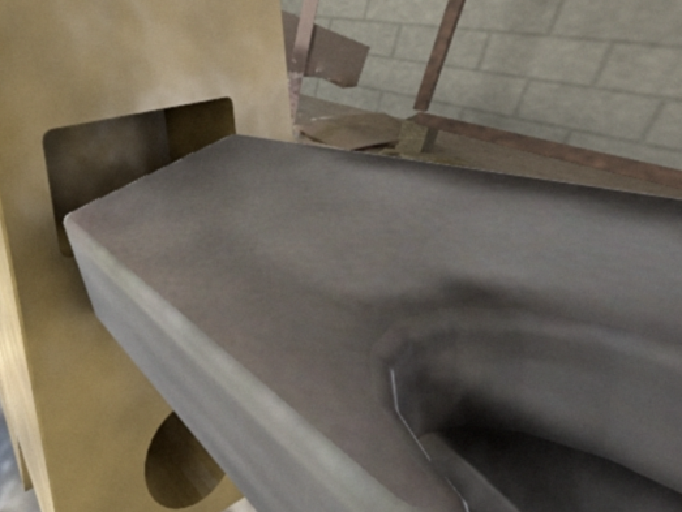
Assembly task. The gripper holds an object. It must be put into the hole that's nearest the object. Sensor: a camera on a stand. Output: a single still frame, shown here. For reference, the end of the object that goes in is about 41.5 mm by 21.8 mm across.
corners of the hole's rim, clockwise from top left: (39, 131), (231, 95), (244, 203), (61, 260)
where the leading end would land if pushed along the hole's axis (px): (158, 218)

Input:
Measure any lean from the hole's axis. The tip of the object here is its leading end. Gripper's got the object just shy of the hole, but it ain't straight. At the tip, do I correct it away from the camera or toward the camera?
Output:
Away

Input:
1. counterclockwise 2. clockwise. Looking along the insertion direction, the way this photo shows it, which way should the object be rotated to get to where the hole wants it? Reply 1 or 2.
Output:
2

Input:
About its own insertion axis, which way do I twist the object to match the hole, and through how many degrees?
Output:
Clockwise, through 11.9 degrees.

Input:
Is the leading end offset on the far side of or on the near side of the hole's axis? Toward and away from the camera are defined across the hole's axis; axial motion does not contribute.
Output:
far side

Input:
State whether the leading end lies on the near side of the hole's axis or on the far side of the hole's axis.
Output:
far side
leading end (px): (161, 219)
